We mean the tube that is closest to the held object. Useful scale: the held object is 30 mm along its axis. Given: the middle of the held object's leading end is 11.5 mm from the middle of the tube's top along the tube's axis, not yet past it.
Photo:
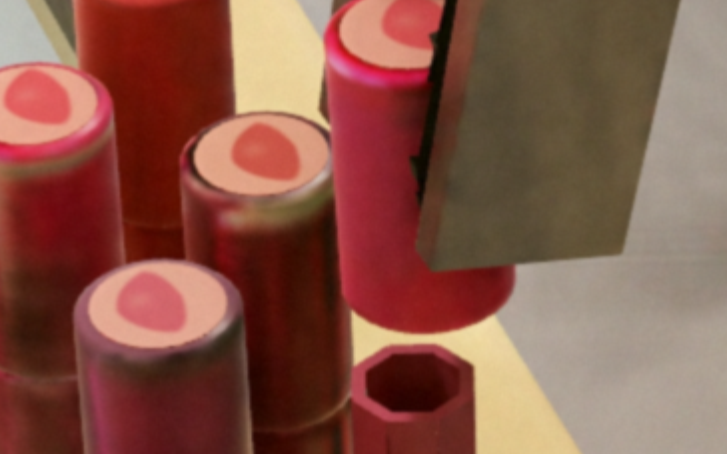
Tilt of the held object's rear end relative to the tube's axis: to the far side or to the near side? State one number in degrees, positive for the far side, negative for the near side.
1.4
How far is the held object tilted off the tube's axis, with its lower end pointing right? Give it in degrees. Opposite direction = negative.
1.1
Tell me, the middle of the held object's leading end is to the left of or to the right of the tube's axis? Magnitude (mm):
right, 2.0 mm
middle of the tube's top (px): (412, 381)
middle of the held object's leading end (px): (428, 284)
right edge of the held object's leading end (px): (516, 279)
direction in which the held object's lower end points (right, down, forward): [0.08, 0.80, 0.60]
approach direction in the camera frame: [0.06, 0.78, 0.62]
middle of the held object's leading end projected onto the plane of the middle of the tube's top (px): (432, 377)
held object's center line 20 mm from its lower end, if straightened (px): (422, 118)
